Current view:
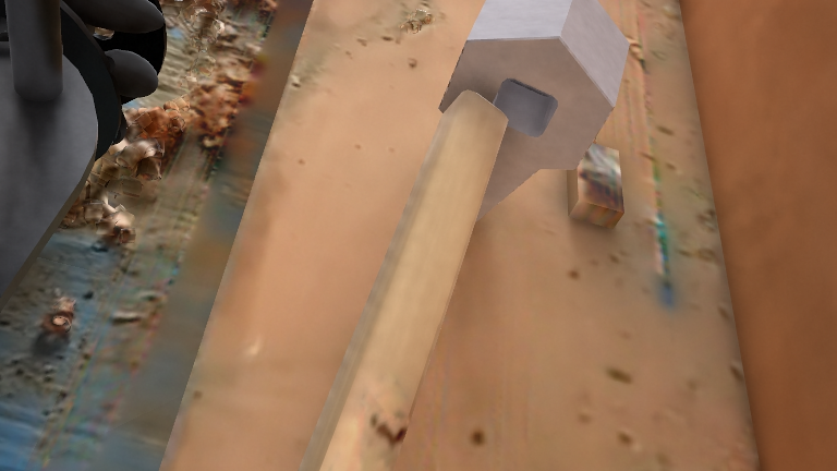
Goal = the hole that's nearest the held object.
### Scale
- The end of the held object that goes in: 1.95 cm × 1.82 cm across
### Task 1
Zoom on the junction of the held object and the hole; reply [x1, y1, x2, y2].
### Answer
[360, 0, 610, 250]
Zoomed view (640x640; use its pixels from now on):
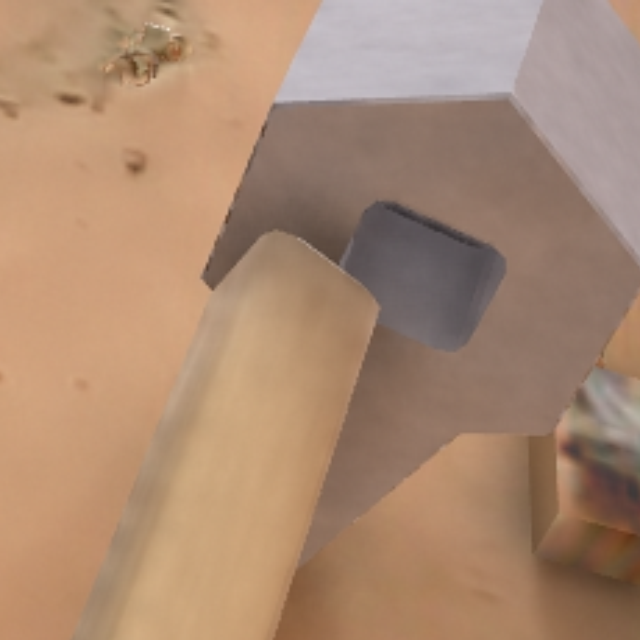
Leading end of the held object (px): (296, 295)
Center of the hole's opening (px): (416, 278)
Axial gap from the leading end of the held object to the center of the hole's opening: 5.6 mm
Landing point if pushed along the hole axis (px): (306, 272)
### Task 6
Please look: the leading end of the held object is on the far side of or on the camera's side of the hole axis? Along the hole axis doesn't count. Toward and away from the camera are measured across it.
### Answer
Far side
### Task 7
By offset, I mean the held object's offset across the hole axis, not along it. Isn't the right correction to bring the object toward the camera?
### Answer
Yes
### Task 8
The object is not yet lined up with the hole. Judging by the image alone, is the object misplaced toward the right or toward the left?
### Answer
Toward the left
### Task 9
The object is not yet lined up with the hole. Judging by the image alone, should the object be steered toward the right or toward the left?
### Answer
Toward the right
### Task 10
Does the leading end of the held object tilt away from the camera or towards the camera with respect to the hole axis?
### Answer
Away
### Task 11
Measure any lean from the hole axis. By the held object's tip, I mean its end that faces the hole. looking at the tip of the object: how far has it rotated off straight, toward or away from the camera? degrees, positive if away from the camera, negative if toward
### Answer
+4.4°
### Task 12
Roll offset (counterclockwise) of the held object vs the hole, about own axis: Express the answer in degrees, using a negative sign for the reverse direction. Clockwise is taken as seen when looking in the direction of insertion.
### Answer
-15.8
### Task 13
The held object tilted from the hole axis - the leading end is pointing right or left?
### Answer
Left
